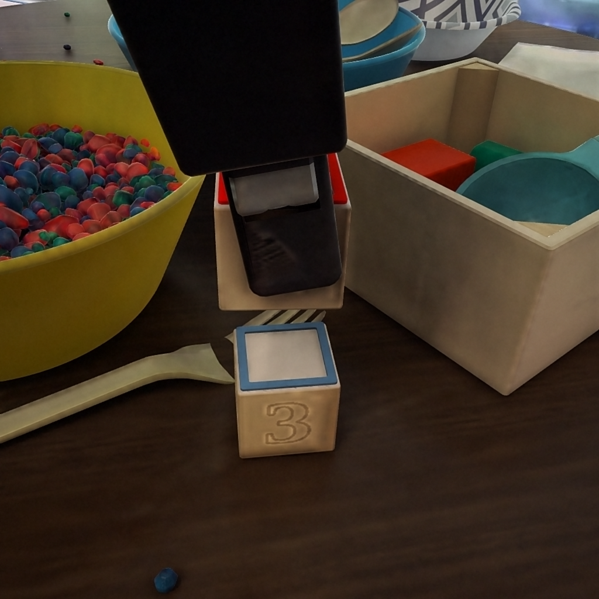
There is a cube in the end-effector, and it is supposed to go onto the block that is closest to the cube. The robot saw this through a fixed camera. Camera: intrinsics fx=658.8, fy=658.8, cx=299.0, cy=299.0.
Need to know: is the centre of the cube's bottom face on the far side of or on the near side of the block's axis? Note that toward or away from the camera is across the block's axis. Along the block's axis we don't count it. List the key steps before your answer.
Leading end at [278, 276], block at [284, 353]
Gap along the axis ≈ 34.6 mm
Pushed straight on, it lands at [277, 372]
Its miss has a component of 19.6 px to the near side
Scale that way ≈ 2.27 px/mm
Offset = 19.6 / 2.27 = 8.6 mm
So: Near side

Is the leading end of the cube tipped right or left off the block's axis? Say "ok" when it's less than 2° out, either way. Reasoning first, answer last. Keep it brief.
Leading end at [278, 276]
10 mm back along its center line: [278, 243]
If it were straight, that would be at [278, 243]
The difference has a component of 0.1 px right
At about 3.95 px/mm, that's 0.1 / 3.95 = 0.0 mm
Its rear end leans asin(0.0 / 10) = 0° that way
So: ok

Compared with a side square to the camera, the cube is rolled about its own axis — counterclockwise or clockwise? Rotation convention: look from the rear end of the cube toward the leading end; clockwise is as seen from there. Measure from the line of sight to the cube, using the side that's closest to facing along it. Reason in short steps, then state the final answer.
Across its leading end, its midline runs from [220, 277] to [335, 275]
Square to the camera, that would run from [220, 275] to [335, 276]
So it's rolled about 3° counterclockwise
So: Counterclockwise

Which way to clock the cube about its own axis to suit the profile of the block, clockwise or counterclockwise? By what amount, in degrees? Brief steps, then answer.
Across its leading end, its midline runs from [220, 277] to [335, 275]
Matched to the block, that would run from [220, 278] to [335, 273]
So it's rolled about 3° clockwise
So: Counterclockwise, 3°
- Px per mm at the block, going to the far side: 2.2
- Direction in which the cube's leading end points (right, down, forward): [-0.03, 0.80, 0.60]
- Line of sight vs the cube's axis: 55°
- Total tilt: 0°
